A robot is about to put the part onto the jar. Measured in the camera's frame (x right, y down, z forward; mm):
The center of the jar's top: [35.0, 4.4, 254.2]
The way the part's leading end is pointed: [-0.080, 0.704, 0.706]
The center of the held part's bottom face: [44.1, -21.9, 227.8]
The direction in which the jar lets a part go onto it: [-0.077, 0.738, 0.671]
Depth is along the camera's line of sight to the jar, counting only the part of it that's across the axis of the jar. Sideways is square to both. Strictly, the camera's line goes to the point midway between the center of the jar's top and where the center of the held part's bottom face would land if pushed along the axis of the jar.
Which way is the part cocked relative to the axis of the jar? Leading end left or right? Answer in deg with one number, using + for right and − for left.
-1
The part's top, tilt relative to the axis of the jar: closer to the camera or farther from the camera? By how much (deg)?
Closer, 3 degrees
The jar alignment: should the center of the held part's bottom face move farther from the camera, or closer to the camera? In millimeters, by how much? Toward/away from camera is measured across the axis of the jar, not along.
0 mm
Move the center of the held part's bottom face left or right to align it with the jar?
Left
